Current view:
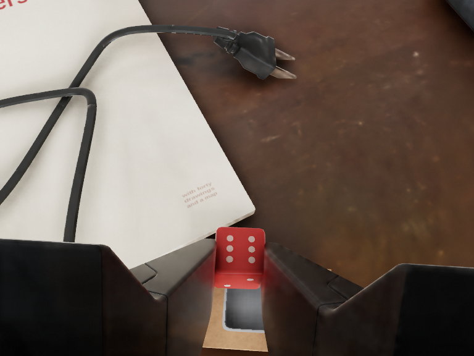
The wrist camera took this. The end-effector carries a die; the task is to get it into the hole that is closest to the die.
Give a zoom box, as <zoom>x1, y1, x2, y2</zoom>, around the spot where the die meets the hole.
<zoom>120, 156, 320, 356</zoom>
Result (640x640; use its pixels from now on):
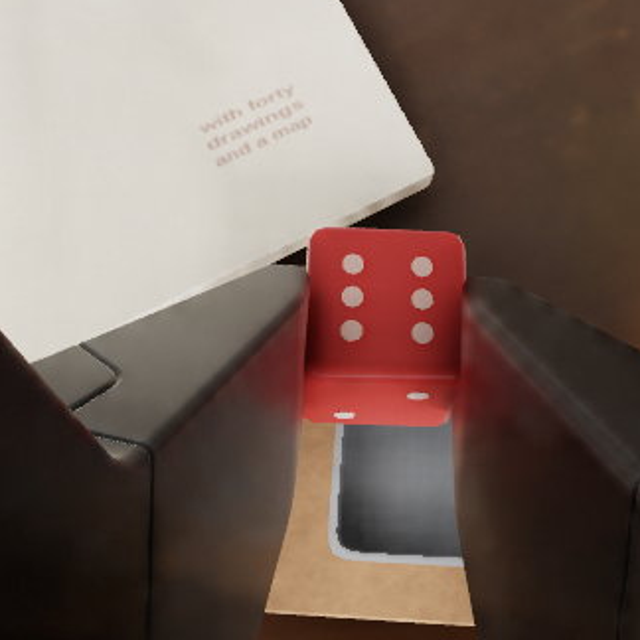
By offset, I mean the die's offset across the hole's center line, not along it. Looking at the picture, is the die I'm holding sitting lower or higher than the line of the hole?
higher
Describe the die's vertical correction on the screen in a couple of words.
Move it down
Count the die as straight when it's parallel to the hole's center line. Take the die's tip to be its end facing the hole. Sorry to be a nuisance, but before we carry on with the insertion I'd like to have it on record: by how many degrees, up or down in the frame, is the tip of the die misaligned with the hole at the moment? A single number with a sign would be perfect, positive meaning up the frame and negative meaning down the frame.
-11°
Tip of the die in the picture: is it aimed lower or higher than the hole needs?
lower
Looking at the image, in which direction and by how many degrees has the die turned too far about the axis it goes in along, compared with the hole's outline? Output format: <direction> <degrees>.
counterclockwise 2
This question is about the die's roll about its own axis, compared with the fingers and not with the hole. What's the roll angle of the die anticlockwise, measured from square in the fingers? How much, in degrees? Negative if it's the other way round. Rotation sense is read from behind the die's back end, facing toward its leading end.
2
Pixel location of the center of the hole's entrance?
(414, 475)
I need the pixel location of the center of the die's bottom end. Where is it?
(375, 355)
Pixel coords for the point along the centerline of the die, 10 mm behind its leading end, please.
(383, 315)
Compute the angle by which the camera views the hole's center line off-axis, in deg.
6
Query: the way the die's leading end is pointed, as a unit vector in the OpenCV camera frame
[-0.07, 0.55, 0.83]
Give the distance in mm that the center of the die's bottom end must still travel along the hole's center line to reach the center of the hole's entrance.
Unclear from nearly end-on: roughly 16 to 31 mm. A side view would help.
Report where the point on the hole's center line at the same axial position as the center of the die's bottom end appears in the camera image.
(438, 458)
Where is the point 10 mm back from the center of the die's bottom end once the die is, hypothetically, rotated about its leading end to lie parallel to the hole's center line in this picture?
(382, 337)
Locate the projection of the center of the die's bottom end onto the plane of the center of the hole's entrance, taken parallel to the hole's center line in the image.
(361, 388)
